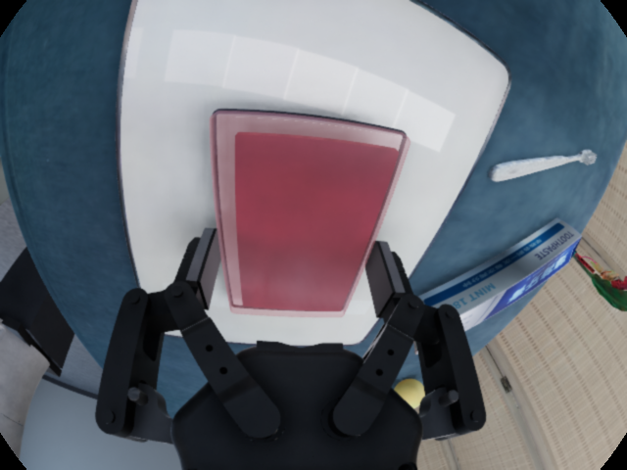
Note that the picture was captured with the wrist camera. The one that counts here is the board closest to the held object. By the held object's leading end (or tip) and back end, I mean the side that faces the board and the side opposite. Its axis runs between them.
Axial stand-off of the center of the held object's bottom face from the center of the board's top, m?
0.0171 m
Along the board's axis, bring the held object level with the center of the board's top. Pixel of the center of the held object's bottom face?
[293, 223]
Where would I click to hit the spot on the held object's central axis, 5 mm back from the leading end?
[296, 246]
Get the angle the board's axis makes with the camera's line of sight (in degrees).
35
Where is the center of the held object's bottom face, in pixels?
[296, 240]
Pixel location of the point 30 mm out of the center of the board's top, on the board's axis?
[299, 257]
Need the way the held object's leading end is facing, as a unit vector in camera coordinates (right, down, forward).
[-0.06, -0.64, 0.77]
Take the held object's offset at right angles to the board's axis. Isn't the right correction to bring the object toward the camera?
No
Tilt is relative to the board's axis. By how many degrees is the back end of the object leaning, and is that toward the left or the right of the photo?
6°, toward the left.
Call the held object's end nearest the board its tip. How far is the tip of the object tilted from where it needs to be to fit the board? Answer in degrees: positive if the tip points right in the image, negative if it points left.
+6°
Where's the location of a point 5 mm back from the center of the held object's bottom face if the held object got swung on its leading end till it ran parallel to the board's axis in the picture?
[297, 246]
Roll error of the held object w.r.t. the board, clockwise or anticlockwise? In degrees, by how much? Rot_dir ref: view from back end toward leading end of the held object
8 deg anticlockwise
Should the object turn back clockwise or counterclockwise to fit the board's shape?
clockwise
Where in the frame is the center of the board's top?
[294, 225]
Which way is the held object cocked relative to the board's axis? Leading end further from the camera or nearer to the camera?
nearer
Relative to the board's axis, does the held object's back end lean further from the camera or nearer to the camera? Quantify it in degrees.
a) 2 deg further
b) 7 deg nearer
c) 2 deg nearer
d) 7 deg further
a
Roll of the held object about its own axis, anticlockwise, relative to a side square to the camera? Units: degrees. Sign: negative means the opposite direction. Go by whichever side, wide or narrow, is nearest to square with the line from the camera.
-7
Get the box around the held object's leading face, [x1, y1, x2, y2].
[212, 108, 408, 311]
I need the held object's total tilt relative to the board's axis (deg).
6
